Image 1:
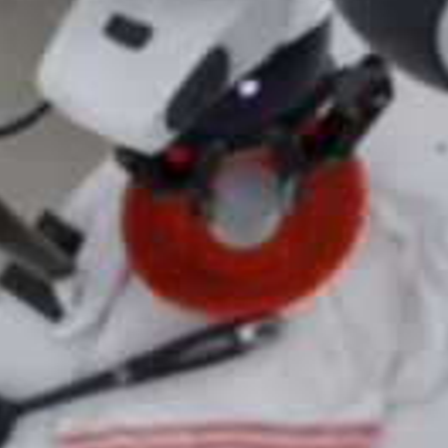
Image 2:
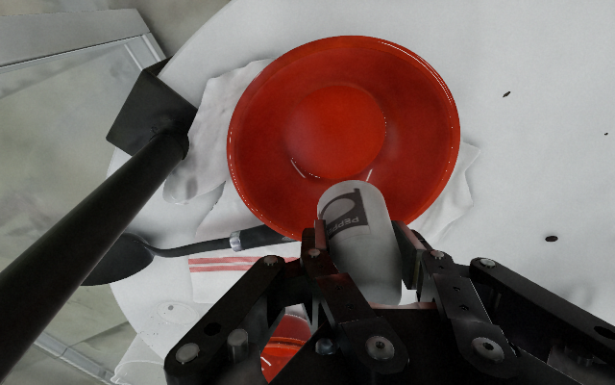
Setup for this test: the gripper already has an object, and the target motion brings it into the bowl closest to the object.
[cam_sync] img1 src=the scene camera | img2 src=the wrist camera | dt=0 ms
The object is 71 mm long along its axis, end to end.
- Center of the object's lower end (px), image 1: x=243, y=216
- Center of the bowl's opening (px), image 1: x=234, y=208
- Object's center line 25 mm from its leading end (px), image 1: x=244, y=206
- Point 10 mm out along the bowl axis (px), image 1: x=234, y=204
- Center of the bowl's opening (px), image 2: x=341, y=165
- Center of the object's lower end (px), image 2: x=350, y=208
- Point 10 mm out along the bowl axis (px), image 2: x=342, y=172
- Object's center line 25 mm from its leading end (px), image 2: x=356, y=234
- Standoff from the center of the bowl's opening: 30 mm
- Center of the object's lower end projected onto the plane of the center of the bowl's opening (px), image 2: x=345, y=184
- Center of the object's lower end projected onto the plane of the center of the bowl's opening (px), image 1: x=243, y=227

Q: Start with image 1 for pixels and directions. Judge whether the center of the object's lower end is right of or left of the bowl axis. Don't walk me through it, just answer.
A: Right

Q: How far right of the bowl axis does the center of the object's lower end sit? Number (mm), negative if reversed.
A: 6

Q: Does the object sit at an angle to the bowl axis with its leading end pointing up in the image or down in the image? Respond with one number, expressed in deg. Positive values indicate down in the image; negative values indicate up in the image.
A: 1

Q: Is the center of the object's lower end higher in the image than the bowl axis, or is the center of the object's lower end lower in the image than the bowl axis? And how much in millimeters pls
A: 15 mm lower

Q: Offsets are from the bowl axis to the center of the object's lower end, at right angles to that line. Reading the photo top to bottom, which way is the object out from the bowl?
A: Toward the bottom

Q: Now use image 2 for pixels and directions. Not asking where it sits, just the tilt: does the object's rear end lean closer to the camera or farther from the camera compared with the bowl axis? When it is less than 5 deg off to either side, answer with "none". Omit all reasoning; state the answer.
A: none

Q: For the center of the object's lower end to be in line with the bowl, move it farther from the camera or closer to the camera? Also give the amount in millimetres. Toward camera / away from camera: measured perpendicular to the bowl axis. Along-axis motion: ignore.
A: 16 mm closer

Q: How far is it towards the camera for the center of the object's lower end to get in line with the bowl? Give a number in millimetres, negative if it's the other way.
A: 16
